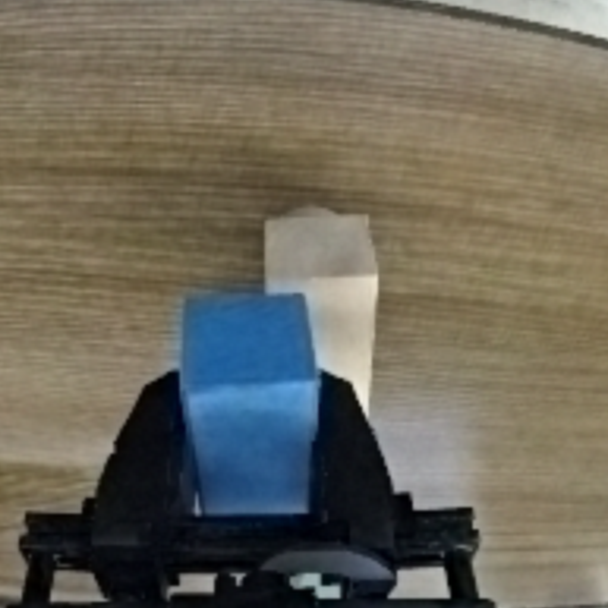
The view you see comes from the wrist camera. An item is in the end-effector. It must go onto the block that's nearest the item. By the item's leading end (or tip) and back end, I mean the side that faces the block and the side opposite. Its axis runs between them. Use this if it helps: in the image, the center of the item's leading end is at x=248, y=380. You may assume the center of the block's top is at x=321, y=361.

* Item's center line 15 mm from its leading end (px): x=248, y=423
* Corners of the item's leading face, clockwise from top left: x=182, y=293, x=306, y=290, x=300, y=448, x=202, y=450
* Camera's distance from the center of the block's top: 19.8 cm
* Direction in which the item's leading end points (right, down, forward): [-0.05, -0.71, 0.70]
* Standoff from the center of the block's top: 16 mm
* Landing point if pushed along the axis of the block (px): x=249, y=338
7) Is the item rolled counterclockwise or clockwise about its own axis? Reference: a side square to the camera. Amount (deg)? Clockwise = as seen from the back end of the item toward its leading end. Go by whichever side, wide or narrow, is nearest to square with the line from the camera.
1.7° counterclockwise
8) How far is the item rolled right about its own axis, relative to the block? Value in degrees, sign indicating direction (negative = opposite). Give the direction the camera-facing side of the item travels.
2.5
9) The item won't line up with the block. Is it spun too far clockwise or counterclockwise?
It's spun 2.5° too far clockwise.
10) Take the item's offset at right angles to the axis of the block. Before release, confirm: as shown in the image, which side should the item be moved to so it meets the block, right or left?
Right
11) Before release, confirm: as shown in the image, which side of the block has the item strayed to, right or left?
Left
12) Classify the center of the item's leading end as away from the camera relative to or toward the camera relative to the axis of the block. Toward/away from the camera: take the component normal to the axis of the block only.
Toward
